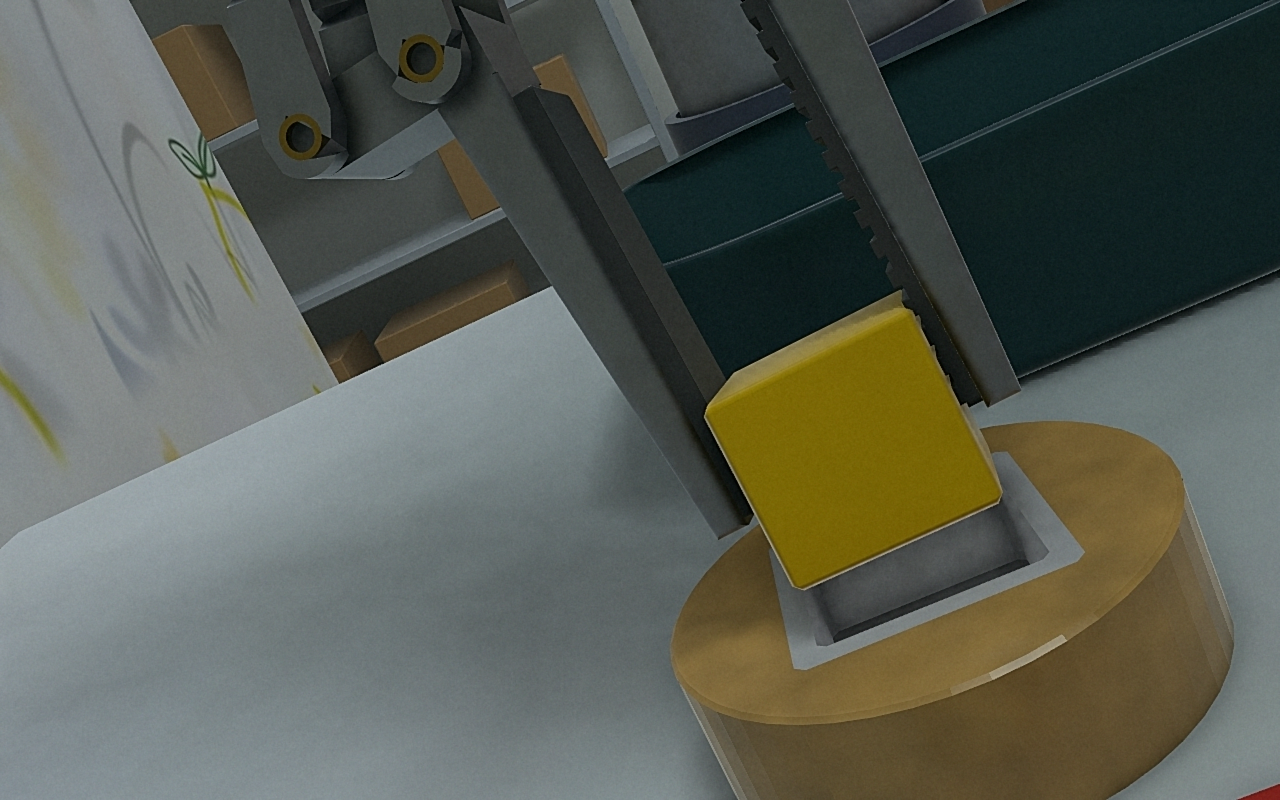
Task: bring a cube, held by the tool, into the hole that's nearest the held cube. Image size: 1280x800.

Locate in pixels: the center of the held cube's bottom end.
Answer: [899, 519]
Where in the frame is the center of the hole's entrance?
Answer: [909, 551]
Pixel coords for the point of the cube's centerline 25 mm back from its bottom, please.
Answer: [815, 356]
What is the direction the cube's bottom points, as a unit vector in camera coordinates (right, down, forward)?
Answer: [0.46, 0.88, 0.06]
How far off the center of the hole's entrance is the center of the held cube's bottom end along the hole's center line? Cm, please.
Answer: 0.6 cm
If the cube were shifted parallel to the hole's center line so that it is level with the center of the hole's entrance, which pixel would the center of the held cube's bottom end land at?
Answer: [915, 556]
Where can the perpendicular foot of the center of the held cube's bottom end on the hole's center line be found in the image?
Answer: [893, 514]
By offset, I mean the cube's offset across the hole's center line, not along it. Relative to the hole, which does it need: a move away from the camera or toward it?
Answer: away
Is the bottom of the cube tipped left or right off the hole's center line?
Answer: Right
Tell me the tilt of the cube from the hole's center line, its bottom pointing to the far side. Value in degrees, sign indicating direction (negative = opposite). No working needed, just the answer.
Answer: -11
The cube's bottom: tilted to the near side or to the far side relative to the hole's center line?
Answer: Near side
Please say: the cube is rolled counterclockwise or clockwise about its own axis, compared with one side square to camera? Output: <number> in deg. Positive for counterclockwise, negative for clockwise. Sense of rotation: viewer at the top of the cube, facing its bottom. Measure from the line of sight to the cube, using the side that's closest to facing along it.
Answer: -7
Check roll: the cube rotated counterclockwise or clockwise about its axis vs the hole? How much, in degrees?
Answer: Clockwise, 6°
